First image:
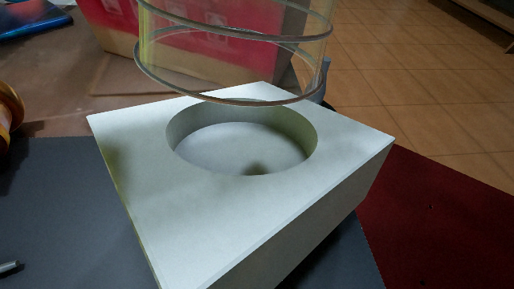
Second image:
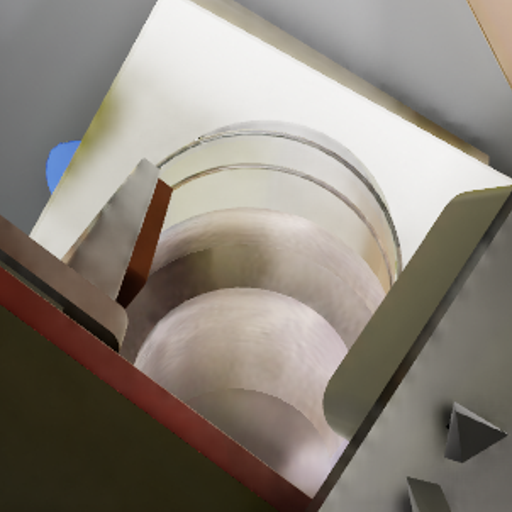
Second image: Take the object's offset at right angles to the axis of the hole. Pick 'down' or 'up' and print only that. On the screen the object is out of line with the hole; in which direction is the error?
up

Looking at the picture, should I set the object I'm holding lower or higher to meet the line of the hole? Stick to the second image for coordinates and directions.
lower

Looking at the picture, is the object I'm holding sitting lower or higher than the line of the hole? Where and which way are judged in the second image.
higher

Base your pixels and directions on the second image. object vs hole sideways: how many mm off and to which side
3.8 mm, left

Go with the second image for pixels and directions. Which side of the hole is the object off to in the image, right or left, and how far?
Left, 3.8 mm

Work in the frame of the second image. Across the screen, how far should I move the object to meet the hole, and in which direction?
3.8 mm to the right

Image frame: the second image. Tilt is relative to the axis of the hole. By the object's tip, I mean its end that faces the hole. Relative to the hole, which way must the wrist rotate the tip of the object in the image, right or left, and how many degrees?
Left, 6 degrees

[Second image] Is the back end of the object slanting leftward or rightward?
It slants leftward.

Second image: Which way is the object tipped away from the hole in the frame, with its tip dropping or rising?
rising

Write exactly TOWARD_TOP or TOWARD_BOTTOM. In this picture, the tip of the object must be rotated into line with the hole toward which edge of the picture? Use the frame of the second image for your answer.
TOWARD_BOTTOM

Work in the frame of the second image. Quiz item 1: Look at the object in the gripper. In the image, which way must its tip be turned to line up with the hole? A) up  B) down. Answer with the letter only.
B
